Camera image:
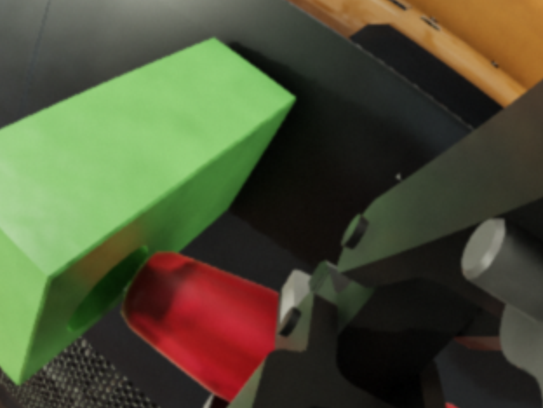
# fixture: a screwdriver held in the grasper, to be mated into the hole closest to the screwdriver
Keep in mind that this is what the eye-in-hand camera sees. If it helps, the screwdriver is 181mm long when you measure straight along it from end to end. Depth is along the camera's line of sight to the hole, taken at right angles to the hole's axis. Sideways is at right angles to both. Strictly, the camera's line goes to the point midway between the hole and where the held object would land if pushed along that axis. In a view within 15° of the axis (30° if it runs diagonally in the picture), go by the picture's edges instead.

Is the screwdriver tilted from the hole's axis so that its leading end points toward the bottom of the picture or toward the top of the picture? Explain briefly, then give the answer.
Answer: Leading end at [133, 279]
30 mm back along its center line: [242, 341]
If it were straight, that would be at [228, 363]
The difference has a component of 25.9 px toward the top of the picture
At about 4.23 px/mm, that's 25.9 / 4.23 = 6.1 mm
Its tail end leans asin(6.1 / 30) = 12° that way, so its leading end points toward the bottom of the picture
So: down
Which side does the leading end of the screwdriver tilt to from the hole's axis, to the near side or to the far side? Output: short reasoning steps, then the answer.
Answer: If it were straight, the screwdriver would be seen about 79° from end-on
It's seen about 85° from end-on
Its tail end leans 85 - 79 = 6° to the far side, so its leading end points to the near side
So: near side
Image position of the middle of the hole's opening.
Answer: [108, 289]
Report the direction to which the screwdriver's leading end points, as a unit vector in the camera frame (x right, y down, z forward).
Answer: [-0.86, -0.49, 0.13]
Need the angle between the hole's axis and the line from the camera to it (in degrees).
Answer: 78
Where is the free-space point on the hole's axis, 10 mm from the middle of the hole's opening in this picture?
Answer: [138, 317]
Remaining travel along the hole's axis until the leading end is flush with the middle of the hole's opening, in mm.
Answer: 2.9 mm
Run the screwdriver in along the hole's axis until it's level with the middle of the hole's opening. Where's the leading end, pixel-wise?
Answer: [125, 271]
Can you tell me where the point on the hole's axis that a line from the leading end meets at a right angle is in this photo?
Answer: [117, 298]
